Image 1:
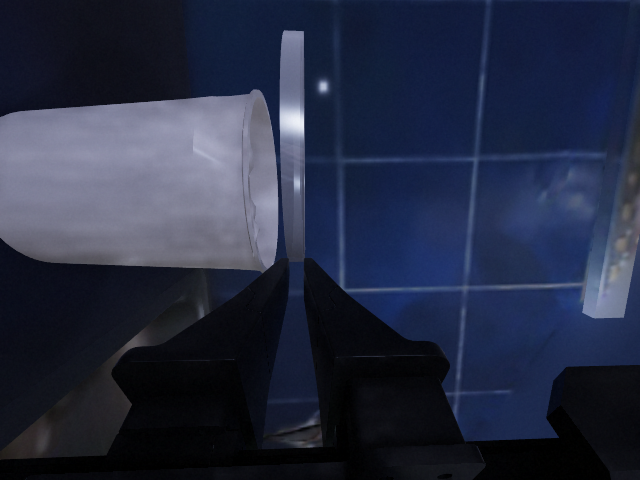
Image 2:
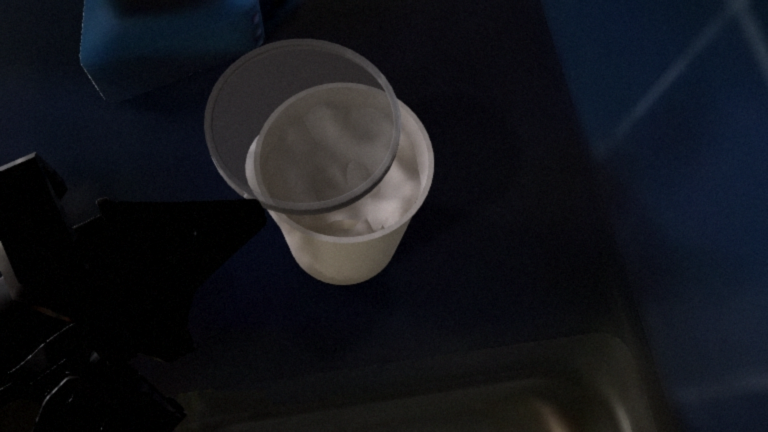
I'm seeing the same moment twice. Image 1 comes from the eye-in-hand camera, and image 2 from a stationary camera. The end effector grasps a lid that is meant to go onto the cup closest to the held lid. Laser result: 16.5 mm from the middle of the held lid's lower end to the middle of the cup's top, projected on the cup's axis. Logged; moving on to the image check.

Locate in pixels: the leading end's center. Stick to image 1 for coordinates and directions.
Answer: (289, 159)

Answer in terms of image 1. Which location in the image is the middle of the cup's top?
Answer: (267, 187)

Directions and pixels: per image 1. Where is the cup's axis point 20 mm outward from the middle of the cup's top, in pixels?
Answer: (298, 187)

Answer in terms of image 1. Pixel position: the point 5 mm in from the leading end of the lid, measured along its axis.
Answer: (298, 159)

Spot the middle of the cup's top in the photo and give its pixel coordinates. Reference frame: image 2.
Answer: (345, 158)

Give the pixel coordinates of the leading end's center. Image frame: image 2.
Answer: (305, 126)

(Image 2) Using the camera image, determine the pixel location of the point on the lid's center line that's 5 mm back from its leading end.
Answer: (304, 122)

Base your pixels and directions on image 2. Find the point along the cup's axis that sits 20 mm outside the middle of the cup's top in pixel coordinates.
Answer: (345, 142)

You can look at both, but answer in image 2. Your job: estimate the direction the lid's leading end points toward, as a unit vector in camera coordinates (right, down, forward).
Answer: [-0.09, 0.36, 0.93]

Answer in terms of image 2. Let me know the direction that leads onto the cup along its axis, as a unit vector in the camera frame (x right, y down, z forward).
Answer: [-0.07, 0.37, 0.93]

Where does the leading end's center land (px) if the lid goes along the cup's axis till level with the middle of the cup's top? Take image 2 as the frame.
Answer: (306, 139)

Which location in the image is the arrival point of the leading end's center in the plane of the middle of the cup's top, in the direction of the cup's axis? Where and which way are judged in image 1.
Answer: (260, 159)

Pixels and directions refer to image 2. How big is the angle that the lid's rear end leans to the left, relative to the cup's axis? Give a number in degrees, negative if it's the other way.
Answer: -1

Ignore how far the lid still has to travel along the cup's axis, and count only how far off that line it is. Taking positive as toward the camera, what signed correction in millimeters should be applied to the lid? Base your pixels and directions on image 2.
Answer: +13.6 mm

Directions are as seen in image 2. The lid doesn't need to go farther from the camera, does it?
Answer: No, it doesn't.

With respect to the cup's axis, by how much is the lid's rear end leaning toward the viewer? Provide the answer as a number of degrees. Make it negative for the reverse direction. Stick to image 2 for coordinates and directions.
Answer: +1
